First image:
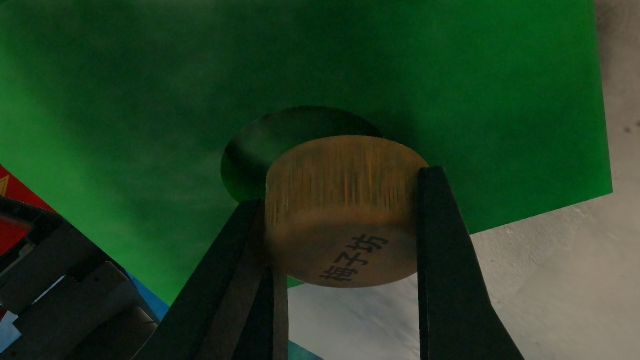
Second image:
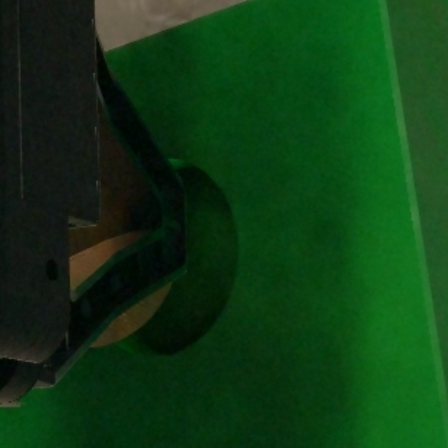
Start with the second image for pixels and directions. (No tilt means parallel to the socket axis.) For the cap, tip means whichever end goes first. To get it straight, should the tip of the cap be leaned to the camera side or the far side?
Lean it 5.1° to the camera side.

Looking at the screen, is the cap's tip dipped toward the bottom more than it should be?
Yes

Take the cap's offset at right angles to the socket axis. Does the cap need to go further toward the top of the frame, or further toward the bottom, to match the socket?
Further toward the top

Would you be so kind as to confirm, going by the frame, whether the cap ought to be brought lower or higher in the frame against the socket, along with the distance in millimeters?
Higher, 1 mm

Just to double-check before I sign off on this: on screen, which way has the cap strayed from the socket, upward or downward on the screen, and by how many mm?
Downward, 1 mm

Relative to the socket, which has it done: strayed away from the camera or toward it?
away
